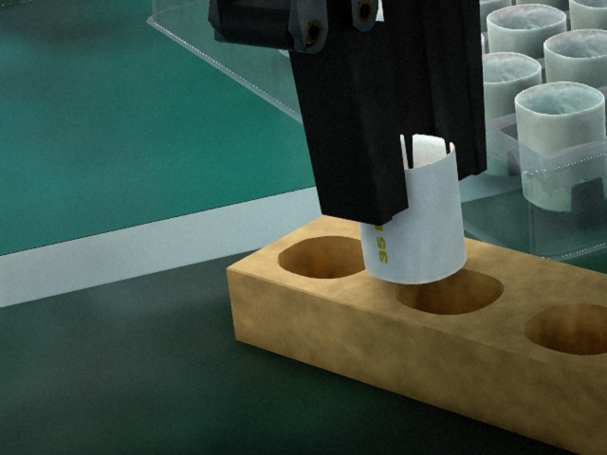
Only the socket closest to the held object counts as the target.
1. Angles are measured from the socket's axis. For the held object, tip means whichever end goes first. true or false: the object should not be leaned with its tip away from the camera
false
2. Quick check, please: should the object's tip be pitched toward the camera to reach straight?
No
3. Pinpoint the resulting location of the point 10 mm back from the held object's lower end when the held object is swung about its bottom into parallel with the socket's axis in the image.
[412, 234]
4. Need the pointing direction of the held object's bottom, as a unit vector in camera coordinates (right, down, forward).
[0.14, 0.92, 0.37]
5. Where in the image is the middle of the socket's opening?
[448, 290]
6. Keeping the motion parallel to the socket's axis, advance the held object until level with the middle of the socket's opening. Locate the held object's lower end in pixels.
[417, 287]
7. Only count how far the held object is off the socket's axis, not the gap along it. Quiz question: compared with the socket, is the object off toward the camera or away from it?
Away from it
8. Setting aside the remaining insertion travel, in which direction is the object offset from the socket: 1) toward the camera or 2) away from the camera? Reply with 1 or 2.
2
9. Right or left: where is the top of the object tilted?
left
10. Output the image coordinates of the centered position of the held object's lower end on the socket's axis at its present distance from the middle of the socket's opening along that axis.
[446, 268]
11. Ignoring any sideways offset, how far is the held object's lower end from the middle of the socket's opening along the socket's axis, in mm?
7.0 mm
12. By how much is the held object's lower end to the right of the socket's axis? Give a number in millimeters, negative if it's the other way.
-8.9
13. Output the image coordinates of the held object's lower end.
[414, 265]
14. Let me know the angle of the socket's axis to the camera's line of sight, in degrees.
64
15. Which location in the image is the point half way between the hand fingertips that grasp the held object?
[404, 184]
